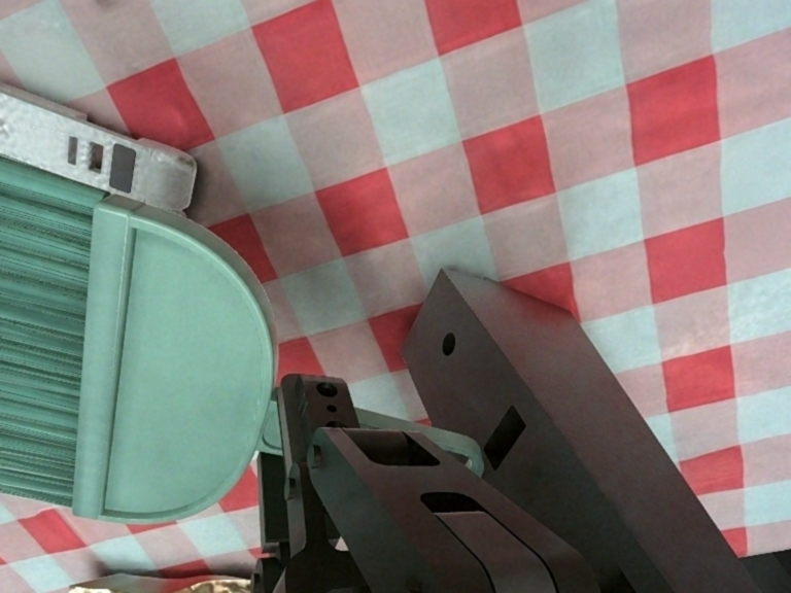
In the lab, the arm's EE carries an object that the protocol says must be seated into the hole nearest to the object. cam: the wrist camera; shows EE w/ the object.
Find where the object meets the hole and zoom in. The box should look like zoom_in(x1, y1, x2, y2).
zoom_in(420, 330, 660, 570)
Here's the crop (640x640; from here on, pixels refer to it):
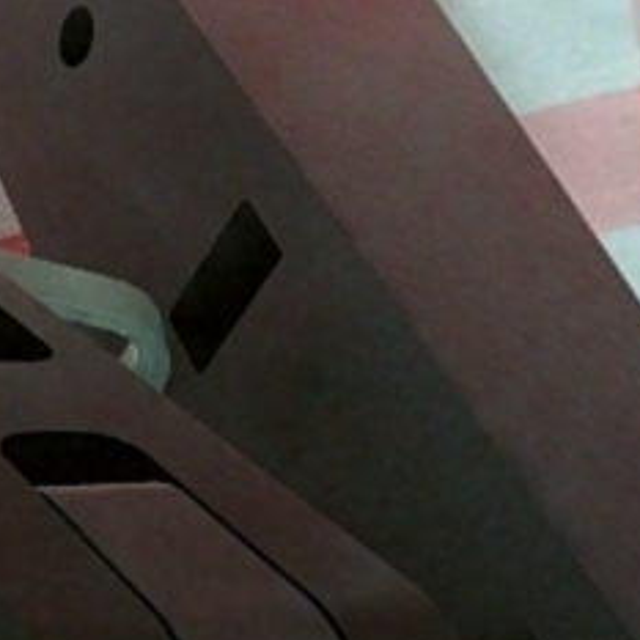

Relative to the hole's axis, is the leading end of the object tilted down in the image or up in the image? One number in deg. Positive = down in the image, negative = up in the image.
7

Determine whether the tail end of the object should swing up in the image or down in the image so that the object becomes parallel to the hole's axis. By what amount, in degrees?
down, 7°

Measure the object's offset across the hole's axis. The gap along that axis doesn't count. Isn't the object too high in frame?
No

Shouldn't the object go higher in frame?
Yes

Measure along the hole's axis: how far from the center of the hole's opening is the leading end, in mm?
10 mm

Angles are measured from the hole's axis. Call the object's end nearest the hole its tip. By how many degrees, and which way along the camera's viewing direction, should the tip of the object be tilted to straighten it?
12° away from the camera

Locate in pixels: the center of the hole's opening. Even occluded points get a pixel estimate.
(222, 286)

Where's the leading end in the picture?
(158, 367)

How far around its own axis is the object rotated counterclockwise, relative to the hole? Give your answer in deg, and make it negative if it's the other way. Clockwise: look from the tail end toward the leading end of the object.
-1

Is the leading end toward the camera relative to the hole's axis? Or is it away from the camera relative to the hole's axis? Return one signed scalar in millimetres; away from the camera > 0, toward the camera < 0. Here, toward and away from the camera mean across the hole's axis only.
0

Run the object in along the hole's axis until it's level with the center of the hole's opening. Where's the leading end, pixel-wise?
(219, 372)

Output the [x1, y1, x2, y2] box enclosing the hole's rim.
[166, 195, 283, 377]

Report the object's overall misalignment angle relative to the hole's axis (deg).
14°
